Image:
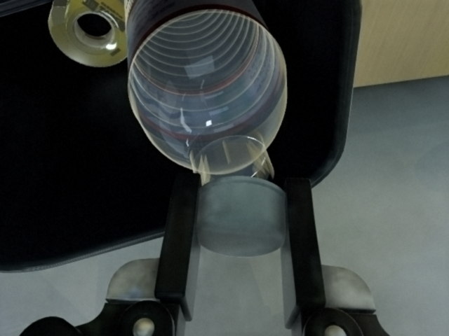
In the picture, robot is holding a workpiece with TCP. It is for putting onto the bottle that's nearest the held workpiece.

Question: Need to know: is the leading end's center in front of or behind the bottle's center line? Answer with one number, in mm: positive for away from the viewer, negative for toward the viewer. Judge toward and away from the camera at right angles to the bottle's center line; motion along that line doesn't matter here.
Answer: 2
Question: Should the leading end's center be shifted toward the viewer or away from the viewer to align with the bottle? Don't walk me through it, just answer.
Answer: toward
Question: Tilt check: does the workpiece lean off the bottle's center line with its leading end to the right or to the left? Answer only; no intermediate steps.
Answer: right
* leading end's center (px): (241, 203)
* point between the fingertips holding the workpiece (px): (240, 192)
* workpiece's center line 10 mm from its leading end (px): (240, 232)
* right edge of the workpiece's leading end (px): (288, 200)
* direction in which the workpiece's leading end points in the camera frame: [0.06, -0.79, 0.61]
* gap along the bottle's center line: 7 mm
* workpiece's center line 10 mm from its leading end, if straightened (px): (249, 231)
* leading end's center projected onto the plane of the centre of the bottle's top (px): (236, 186)
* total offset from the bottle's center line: 2 mm
